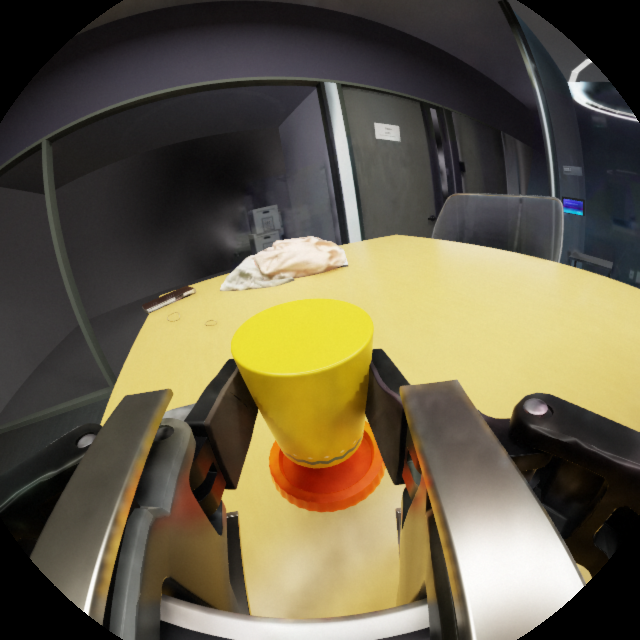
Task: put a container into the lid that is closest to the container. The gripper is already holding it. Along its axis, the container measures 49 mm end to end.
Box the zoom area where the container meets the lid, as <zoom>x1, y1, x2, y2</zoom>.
<zoom>170, 290, 480, 600</zoom>
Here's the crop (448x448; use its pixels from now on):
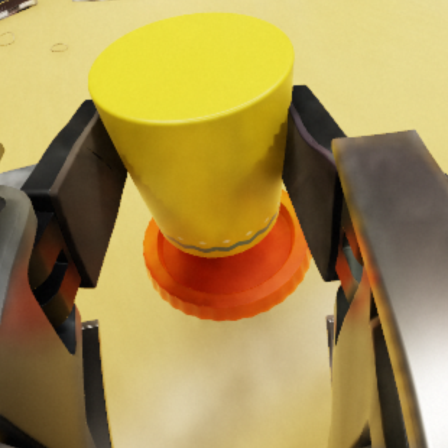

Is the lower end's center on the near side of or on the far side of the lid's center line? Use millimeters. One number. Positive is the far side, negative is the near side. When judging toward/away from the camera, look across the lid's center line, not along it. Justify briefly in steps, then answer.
Lower end at (217, 205), lid at (224, 233)
Gap along the axis ≈ 7.8 mm
Pushed straight in, it lands at (221, 222)
Its miss has a component of 12.2 px to the far side
Scale that way ≈ 2.65 px/mm
Offset = 12.2 / 2.65 = 4.6 mm
Answer: 4.6

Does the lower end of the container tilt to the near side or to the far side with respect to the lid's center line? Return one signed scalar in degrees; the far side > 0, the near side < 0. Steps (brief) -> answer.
Lower end at (217, 205)
30 mm back along its center line: (201, 126)
If it were straight, that would be at (197, 122)
The difference has a component of 4.8 px to the near side
At about 2.56 px/mm, that's 4.8 / 2.56 = 1.9 mm
Its tail end leans asin(1.9 / 30) = 4° that way, so its lower end points to the far side
Answer: 4

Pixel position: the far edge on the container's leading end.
(207, 163)

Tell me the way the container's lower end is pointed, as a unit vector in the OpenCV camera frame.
[0.12, 0.88, 0.47]

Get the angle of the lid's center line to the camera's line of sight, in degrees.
37

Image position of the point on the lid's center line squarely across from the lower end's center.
(220, 217)
